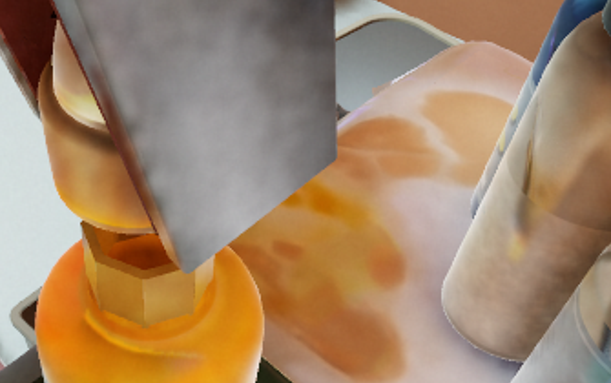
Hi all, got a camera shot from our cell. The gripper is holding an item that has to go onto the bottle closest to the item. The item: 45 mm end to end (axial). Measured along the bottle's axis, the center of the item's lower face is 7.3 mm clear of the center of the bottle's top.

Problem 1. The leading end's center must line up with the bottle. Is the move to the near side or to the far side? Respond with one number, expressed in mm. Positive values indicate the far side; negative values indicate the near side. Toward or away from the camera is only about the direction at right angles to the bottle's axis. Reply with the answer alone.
-3.9
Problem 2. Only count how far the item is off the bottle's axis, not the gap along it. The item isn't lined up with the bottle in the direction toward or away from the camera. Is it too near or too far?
Too far
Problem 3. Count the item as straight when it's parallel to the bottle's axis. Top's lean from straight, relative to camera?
3° toward the camera.
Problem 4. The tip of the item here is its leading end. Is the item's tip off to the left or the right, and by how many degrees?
The right, 3°
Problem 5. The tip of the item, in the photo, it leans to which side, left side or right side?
right
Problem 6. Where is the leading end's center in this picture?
(141, 164)
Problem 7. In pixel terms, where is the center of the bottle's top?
(147, 225)
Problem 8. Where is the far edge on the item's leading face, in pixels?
(140, 102)
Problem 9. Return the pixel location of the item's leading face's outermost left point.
(53, 170)
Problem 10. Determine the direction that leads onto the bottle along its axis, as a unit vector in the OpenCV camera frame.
[0.04, 0.64, 0.77]
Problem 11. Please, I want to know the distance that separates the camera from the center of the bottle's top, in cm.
10.1 cm
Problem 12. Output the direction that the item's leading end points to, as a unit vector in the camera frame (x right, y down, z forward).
[0.10, 0.60, 0.80]
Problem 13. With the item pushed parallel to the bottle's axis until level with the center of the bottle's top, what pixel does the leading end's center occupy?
(142, 203)
